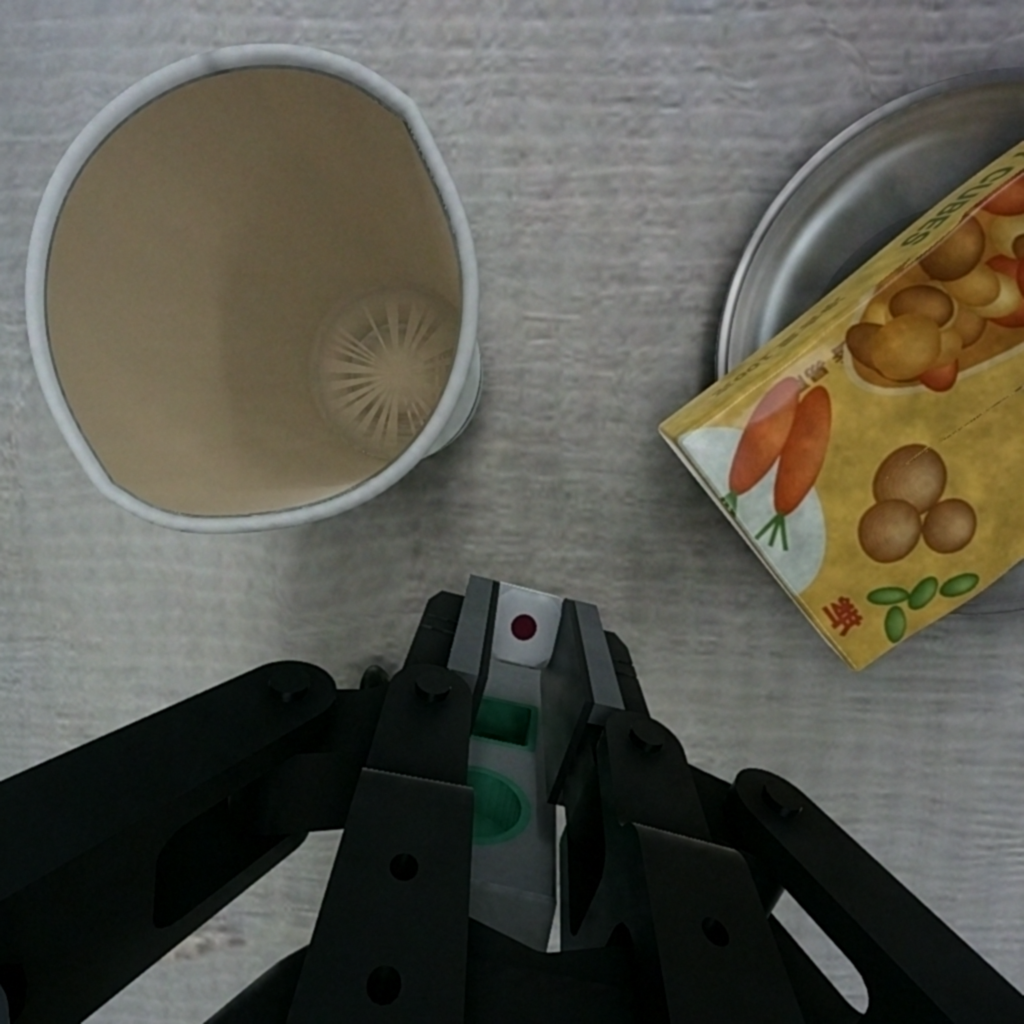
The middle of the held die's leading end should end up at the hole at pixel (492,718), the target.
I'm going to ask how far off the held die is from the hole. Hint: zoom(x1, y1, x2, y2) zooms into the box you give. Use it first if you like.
zoom(290, 530, 660, 900)
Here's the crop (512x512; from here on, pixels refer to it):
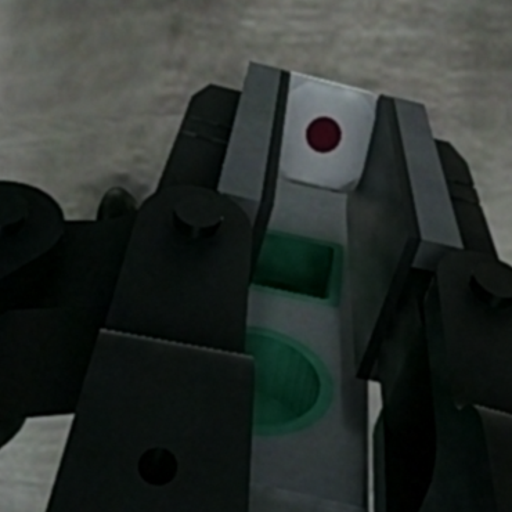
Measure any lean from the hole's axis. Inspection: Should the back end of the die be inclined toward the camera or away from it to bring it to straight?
The back end should be inclined 13° toward the camera.
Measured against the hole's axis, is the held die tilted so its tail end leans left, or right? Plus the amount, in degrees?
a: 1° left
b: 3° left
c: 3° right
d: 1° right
c
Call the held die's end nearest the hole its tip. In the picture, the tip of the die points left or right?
left
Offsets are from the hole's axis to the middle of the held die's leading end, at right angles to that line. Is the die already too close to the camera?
Yes
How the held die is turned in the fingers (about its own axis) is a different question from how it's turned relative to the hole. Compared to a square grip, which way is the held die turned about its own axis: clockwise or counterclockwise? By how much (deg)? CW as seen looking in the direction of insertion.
1° counterclockwise
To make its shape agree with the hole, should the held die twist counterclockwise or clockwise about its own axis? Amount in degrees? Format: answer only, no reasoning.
8° clockwise
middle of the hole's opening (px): (280, 261)
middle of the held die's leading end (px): (305, 175)
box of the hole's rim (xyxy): [219, 227, 334, 300]
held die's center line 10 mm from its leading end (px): (320, 116)
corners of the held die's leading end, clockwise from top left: (257, 156), (344, 177), (360, 197), (261, 173)
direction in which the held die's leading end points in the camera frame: [-0.25, 0.96, -0.10]
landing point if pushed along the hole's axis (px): (283, 296)
